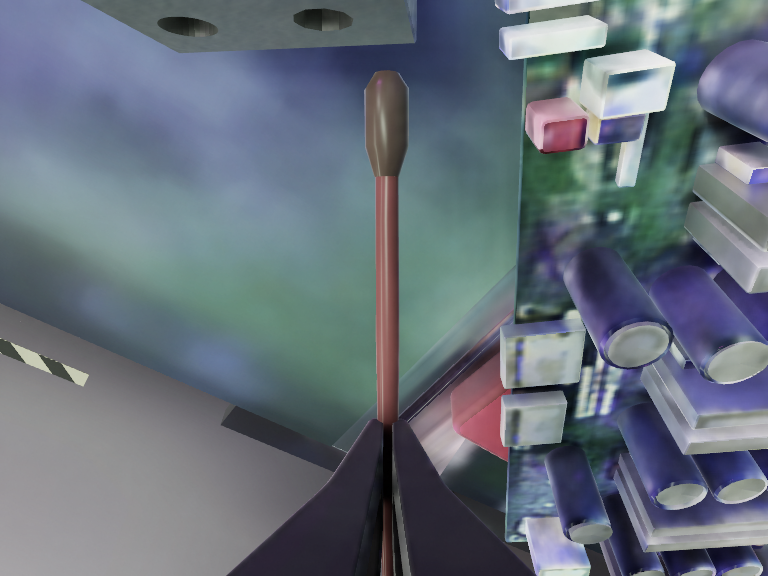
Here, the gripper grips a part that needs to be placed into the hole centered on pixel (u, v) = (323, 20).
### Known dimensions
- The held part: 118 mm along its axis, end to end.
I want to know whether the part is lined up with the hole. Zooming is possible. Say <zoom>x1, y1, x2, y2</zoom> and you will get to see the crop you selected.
<zoom>240, 0, 590, 350</zoom>
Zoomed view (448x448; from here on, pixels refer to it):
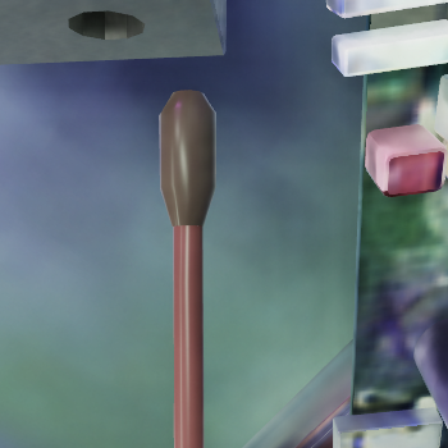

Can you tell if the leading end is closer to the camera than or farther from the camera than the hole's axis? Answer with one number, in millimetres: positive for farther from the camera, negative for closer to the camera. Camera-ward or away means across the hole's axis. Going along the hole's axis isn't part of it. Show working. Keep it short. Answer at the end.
Leading end at (187, 94), hole at (106, 26)
Gap along the axis ≈ 10.4 mm
Pushed straight in, it lands at (187, 21)
Its miss has a component of 6.4 px closer to the camera
Scale that way ≈ 2.41 px/mm
Offset = 6.4 / 2.41 = 2.7 mm
=> -2.7

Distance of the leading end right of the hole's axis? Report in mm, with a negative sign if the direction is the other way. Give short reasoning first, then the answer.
Leading end at (187, 94), hole at (106, 26)
Gap along the axis ≈ 10.4 mm
Pushed straight in, it lands at (187, 21)
Its miss has a component of 81.1 px right
Scale that way ≈ 6.52 px/mm
Offset = 81.1 / 6.52 = 12.4 mm
=> 12.4
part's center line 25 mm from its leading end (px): (188, 258)
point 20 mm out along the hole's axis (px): (109, 160)
